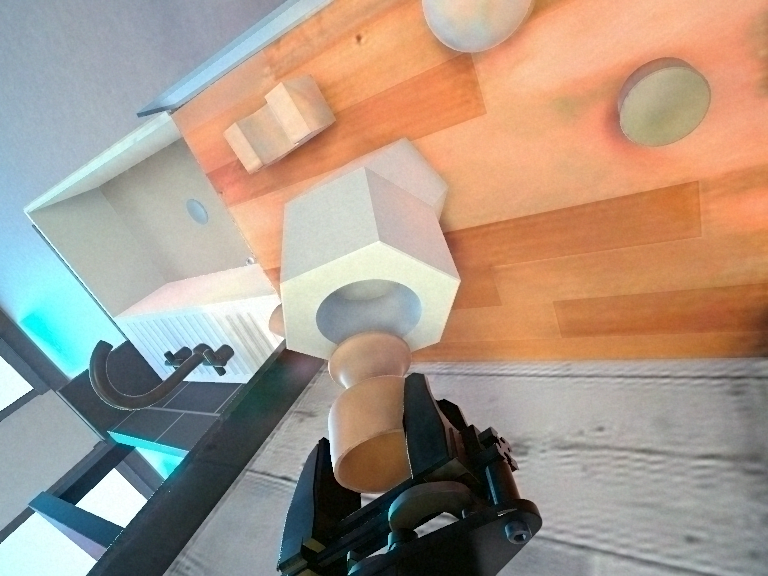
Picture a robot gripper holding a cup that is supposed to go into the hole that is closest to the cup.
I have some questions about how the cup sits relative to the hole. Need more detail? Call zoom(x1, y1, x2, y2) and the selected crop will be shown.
zoom(210, 210, 500, 500)
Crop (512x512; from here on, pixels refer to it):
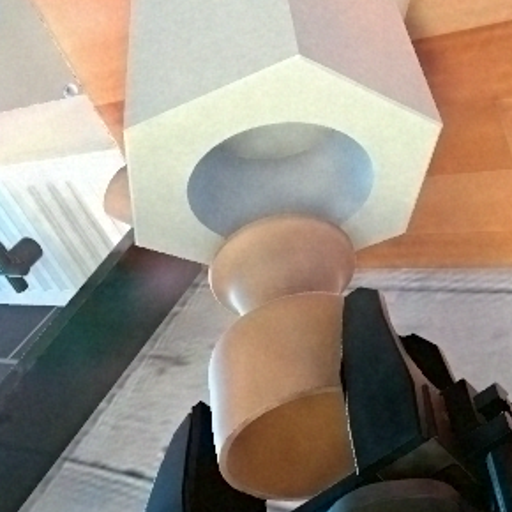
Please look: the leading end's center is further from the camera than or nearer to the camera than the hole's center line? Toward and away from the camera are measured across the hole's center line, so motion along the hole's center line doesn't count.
Further
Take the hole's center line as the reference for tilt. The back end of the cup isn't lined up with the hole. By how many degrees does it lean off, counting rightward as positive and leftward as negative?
+3°
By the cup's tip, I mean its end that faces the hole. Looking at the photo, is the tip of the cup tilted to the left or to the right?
To the left.
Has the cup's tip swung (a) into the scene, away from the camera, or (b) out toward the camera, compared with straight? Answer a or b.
a
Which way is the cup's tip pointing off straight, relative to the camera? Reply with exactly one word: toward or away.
away
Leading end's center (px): [283, 267]
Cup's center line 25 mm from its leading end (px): [297, 338]
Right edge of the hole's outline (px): [374, 176]
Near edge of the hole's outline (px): [273, 123]
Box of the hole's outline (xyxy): [186, 122, 374, 244]
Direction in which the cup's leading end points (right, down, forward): [-0.18, -0.58, 0.79]
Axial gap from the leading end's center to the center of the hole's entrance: 3.9 mm
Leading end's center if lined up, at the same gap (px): [283, 200]
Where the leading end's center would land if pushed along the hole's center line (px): [281, 256]
